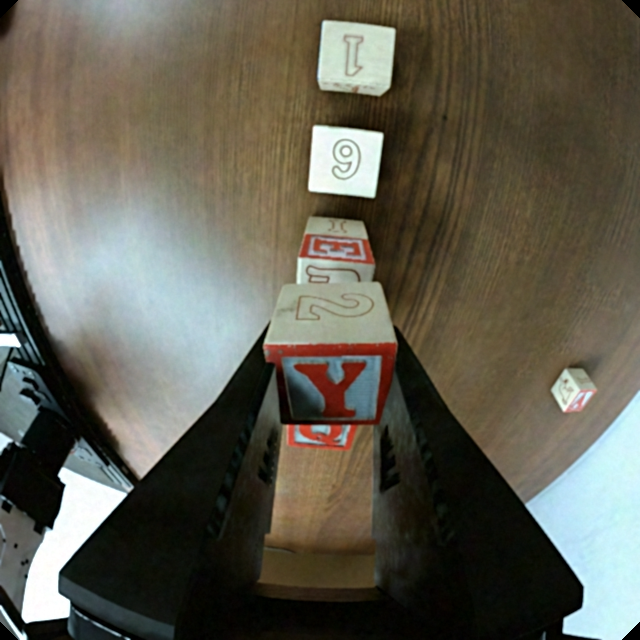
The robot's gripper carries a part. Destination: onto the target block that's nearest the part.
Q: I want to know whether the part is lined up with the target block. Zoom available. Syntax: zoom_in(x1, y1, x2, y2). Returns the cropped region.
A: zoom_in(230, 190, 450, 410)
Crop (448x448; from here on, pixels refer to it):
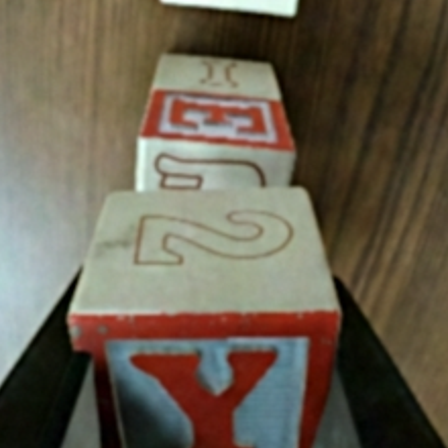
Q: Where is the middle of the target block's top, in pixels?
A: (210,213)
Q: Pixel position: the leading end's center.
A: (209,271)
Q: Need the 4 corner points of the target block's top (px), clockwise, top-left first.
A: (138,136), (296,151), (272,282), (132,270)
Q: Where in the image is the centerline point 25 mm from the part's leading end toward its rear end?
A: (207,380)
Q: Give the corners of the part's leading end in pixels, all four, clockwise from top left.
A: (105,190), (308,185), (297,341), (125,343)
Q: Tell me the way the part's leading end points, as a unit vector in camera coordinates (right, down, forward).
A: [0.04, -0.55, 0.84]
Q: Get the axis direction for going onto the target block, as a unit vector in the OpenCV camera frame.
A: [0.05, -0.57, 0.82]
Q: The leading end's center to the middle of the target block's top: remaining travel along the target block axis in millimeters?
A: 24.1 mm
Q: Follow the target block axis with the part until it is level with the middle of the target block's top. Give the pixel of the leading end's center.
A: (210,199)
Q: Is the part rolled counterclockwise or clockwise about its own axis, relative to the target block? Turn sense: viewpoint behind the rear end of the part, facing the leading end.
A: Counterclockwise
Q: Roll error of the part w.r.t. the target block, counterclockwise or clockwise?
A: Counterclockwise
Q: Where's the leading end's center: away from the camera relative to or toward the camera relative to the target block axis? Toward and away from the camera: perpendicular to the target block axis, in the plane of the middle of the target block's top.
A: Toward
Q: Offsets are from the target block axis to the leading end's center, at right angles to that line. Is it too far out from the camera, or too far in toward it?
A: Too far in toward the camera, 3.2 mm.
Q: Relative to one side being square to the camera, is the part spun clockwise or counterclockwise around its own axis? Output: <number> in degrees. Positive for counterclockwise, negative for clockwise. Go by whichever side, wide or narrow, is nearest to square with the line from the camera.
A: 2.2
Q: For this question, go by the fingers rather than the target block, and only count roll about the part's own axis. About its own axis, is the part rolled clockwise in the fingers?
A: No
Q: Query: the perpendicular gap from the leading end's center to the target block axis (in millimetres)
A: 3.2 mm
